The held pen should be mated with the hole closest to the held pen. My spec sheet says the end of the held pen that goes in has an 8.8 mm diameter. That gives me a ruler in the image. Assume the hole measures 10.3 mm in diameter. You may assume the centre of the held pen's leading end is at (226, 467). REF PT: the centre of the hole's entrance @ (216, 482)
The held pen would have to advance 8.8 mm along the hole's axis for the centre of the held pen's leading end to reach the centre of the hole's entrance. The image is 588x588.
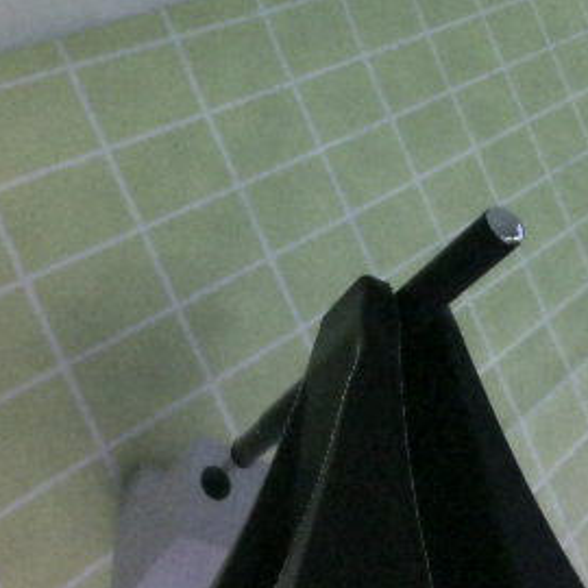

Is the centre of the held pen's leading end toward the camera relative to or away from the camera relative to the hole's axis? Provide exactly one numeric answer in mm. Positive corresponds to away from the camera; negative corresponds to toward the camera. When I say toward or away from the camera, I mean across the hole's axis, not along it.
-3
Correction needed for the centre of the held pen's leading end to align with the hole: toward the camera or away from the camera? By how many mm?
3 mm away
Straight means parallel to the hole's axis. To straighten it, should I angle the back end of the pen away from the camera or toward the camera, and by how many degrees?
Away from the camera, 24 degrees
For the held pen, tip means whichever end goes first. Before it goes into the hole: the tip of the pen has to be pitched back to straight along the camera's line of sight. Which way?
Toward the lens
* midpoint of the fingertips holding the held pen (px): (386, 309)
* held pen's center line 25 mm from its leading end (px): (257, 440)
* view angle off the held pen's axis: 24°
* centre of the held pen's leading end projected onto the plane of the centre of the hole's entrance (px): (210, 487)
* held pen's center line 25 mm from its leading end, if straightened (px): (270, 410)
